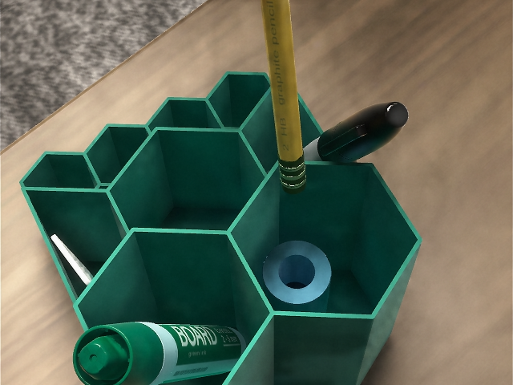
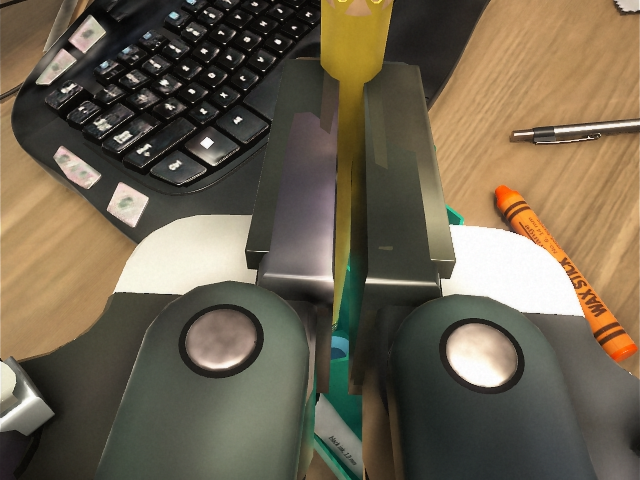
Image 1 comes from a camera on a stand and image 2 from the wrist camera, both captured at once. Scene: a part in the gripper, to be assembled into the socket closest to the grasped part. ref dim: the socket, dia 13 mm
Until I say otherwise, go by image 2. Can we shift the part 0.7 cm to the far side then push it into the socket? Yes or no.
No. Tilt the part's back end 4 degrees left and 14 degrees to the far side, pivoting on its bottom. Then make that move, and slide it straight in.
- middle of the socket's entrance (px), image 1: (296, 271)
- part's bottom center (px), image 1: (293, 185)
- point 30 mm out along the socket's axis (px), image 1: (298, 236)
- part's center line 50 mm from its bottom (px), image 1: (281, 62)
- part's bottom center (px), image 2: (326, 324)
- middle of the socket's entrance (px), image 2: (332, 360)
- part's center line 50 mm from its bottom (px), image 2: (330, 287)
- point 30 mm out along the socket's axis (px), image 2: (325, 334)
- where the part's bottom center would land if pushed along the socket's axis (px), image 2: (340, 373)
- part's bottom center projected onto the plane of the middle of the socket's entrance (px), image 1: (290, 254)
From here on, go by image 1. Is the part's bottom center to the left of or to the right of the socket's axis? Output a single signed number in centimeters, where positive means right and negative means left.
-0.2
